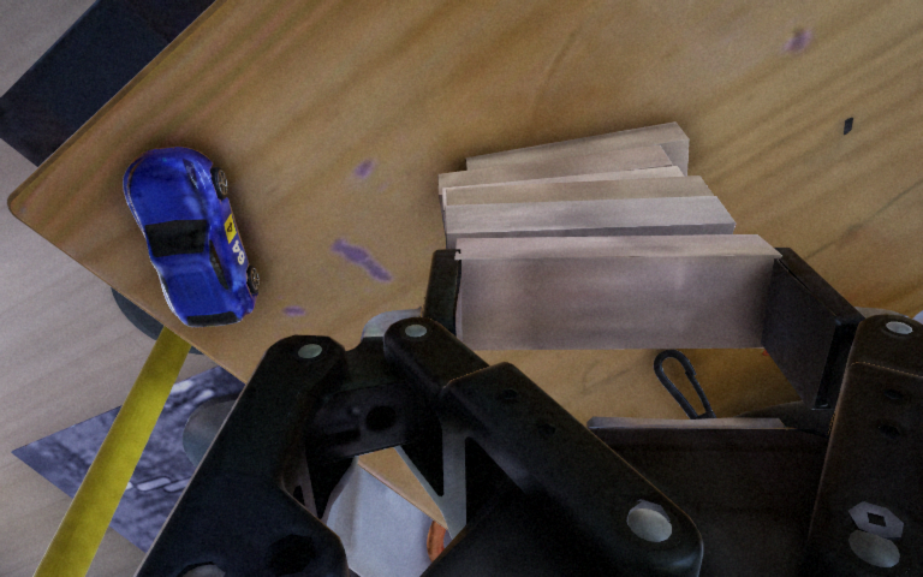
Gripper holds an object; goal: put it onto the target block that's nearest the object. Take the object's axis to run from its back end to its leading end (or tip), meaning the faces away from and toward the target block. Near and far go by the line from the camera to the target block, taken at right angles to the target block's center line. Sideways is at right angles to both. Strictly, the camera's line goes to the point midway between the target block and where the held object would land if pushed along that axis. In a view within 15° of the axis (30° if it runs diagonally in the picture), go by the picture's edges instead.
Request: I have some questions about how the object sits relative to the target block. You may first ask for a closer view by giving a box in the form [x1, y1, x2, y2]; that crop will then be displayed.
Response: [300, 0, 820, 520]
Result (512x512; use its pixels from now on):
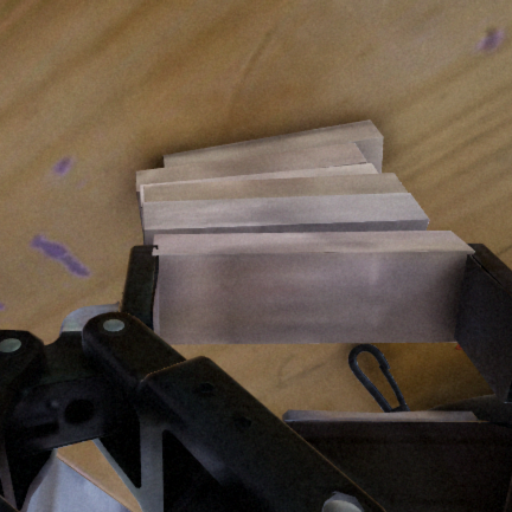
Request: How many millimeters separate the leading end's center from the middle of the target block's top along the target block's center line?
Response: 7.5 mm
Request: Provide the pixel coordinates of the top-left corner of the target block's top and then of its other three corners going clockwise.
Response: (142, 228), (431, 218), (410, 293), (144, 304)
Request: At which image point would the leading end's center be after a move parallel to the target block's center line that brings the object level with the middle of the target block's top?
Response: (292, 259)
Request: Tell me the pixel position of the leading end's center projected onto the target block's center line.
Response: (288, 279)
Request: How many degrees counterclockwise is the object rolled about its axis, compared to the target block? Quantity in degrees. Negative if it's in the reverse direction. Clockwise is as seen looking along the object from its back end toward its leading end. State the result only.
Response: 0
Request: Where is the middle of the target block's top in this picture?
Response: (282, 262)
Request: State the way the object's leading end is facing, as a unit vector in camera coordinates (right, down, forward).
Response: [0.02, -0.40, 0.92]
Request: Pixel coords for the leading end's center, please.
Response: (298, 276)
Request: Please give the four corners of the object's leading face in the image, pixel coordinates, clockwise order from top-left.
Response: (153, 234), (450, 230), (436, 316), (156, 319)
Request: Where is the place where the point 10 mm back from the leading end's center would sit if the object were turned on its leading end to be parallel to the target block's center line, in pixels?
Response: (307, 300)
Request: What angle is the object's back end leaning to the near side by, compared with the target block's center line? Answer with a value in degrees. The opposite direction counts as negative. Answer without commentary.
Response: 14
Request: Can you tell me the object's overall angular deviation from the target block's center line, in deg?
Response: 14
